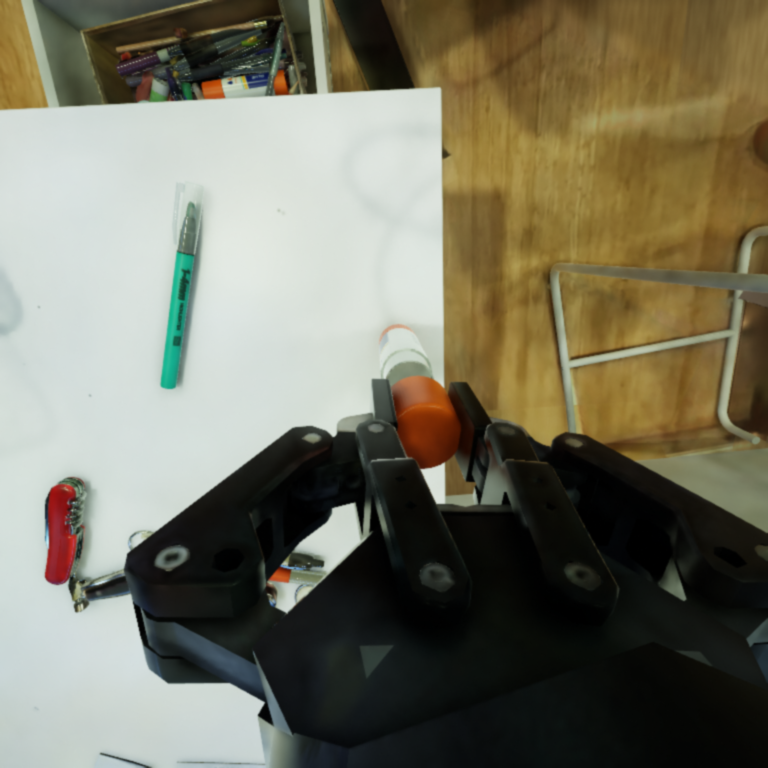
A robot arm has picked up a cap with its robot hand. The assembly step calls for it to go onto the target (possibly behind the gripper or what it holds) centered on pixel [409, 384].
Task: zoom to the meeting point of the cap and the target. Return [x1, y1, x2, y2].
[350, 310, 500, 460]
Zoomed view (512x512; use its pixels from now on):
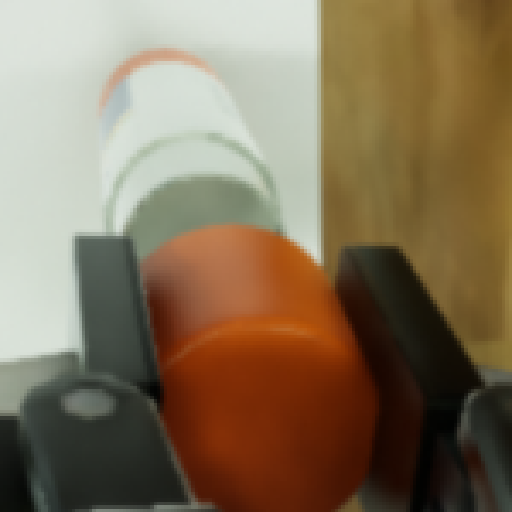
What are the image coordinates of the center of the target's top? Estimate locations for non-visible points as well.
[203, 254]
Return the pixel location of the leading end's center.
[225, 330]
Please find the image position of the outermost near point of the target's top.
[181, 174]
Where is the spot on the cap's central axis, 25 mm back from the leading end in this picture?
[255, 437]
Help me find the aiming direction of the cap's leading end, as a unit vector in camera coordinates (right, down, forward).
[-0.06, -0.40, 0.92]
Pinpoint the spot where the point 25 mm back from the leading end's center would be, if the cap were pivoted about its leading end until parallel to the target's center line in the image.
[248, 414]
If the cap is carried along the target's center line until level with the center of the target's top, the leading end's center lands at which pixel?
[202, 251]
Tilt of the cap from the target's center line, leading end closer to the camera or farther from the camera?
closer
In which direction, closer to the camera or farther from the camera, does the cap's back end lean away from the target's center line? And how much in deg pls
farther, 6°
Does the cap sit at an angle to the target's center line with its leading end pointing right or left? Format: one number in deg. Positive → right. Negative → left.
0
